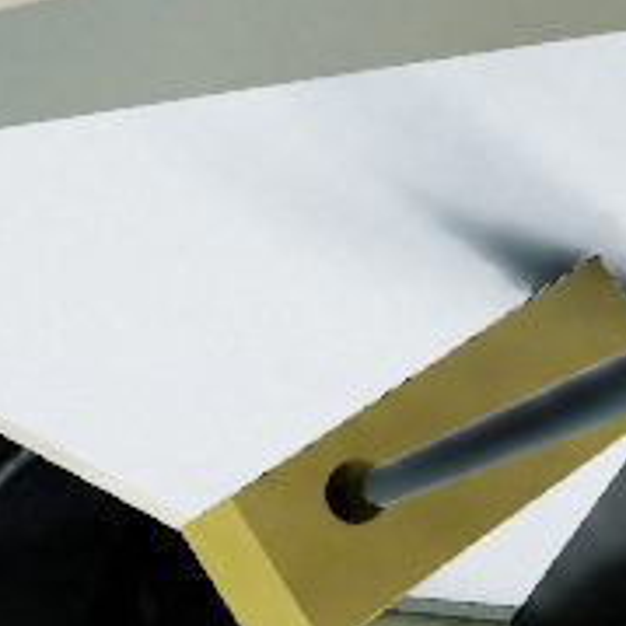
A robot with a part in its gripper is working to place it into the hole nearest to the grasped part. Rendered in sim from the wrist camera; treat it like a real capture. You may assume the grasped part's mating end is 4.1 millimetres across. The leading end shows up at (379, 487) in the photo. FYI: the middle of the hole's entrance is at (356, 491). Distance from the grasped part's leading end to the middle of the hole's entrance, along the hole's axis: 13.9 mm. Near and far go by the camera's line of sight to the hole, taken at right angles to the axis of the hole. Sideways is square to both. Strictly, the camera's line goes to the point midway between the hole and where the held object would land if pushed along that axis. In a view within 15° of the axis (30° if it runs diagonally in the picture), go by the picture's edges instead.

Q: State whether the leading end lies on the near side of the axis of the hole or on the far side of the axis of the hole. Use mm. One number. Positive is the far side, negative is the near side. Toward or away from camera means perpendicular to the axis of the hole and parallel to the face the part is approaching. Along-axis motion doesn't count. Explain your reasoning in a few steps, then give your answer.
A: Leading end at (379, 487), hole at (356, 491)
Gap along the axis ≈ 13.9 mm
Pushed straight in, it lands at (340, 507)
Its miss has a component of 21.6 px to the near side
Scale that way ≈ 9.81 px/mm
Offset = 21.6 / 9.81 = 2.2 mm
Answer: -2.2

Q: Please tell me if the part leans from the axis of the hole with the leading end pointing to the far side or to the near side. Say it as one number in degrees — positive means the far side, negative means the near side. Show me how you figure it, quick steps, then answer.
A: Leading end at (379, 487)
30 mm back along its center line: (499, 436)
If it were straight, that would be at (475, 436)
The difference has a component of 22.3 px to the far side
At about 11.04 px/mm, that's 22.3 / 11.04 = 2.0 mm
Its rear end leans asin(2.0 / 30) = 4° that way, so its leading end points to the near side
Answer: -4

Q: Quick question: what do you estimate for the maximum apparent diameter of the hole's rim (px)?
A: 65

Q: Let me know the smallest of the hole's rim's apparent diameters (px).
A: 63

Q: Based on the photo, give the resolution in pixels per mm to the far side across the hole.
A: 9.8

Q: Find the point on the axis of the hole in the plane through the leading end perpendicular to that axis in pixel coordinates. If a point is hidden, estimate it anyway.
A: (395, 470)

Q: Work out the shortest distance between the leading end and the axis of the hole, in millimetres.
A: 2.3
